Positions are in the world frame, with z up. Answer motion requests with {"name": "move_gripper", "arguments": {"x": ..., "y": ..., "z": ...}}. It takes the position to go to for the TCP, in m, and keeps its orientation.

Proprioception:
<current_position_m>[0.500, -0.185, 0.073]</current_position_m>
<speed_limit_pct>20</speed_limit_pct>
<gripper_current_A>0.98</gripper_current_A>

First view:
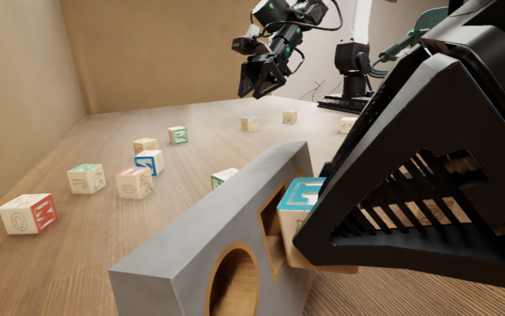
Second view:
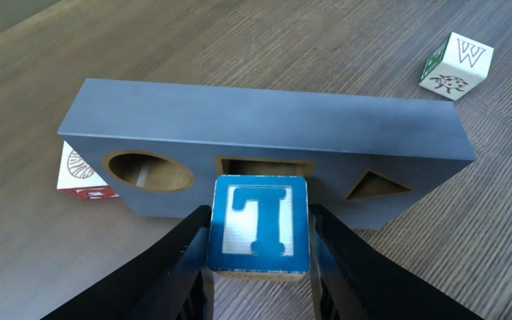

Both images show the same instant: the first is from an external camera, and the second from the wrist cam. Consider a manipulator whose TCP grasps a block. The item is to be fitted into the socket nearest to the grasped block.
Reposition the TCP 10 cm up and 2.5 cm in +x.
{"name": "move_gripper", "arguments": {"x": 0.525, "y": -0.185, "z": 0.173}}
